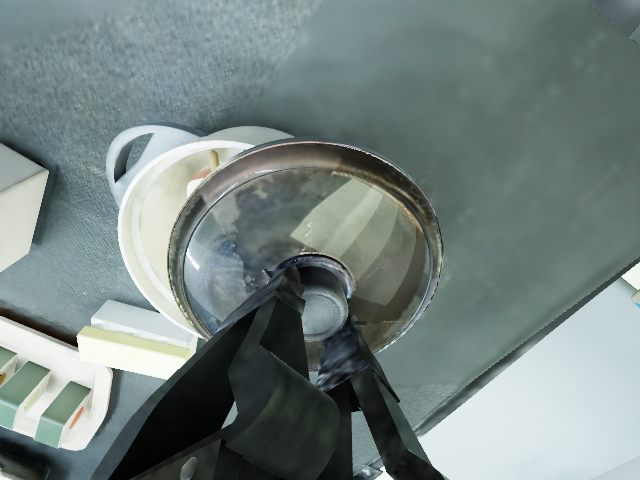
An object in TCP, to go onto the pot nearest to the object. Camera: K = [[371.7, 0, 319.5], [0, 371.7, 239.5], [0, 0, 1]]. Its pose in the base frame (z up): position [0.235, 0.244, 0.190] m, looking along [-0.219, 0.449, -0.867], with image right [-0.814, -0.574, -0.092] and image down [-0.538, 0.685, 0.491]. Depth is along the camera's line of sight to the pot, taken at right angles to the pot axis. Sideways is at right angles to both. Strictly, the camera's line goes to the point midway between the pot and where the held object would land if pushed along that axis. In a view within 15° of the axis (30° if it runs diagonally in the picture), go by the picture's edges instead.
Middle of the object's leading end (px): [308, 269]
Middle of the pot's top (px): [236, 261]
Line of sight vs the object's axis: 34°
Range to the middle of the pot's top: 18.3 cm
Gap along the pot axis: 13 mm
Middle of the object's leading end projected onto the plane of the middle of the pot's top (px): [311, 253]
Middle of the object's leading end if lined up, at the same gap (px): [228, 277]
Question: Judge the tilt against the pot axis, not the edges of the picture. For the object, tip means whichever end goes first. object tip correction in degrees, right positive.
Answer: 10
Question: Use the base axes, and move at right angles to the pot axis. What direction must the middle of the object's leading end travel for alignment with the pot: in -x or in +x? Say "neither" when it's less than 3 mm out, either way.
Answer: +x
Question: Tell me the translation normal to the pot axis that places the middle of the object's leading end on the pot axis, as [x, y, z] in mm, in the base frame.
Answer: [25.9, 26.4, 0.0]
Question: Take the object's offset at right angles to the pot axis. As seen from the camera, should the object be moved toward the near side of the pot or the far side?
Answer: far
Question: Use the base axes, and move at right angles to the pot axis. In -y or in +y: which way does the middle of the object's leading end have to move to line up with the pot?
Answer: +y
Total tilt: 10°
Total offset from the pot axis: 37 mm
